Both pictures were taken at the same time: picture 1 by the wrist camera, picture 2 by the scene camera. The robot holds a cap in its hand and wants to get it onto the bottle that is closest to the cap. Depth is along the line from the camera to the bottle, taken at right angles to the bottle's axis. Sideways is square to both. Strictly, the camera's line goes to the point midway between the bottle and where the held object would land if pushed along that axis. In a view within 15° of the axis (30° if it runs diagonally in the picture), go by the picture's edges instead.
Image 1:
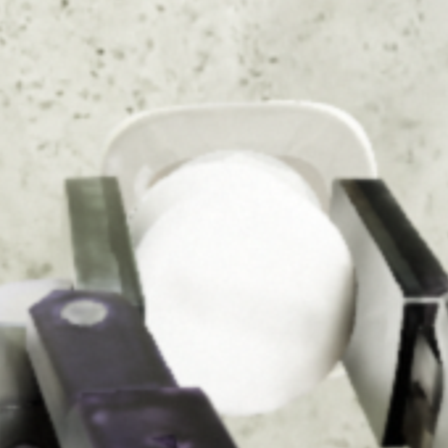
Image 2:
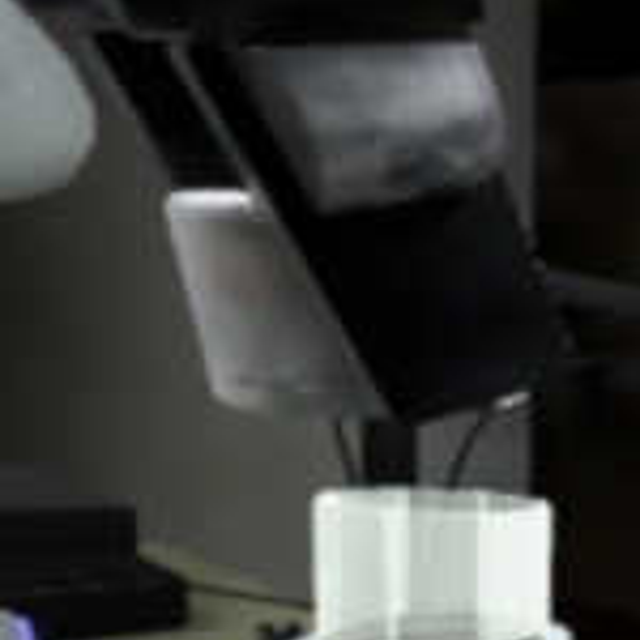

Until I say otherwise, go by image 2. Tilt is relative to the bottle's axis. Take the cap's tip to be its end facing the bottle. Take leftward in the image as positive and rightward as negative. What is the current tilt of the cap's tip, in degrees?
-7°
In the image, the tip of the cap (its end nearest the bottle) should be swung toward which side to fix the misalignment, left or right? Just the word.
left
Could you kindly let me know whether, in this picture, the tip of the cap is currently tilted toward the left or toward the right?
The tip is tilted toward the right.
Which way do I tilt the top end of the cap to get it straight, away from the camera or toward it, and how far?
Away from the camera, 11 degrees
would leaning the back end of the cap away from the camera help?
yes
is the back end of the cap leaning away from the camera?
no
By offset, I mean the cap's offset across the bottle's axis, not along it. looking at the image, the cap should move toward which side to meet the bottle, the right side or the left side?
the right side
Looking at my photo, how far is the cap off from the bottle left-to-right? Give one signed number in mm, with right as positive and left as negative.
-6 mm
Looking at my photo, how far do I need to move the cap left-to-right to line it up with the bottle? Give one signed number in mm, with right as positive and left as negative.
+6 mm
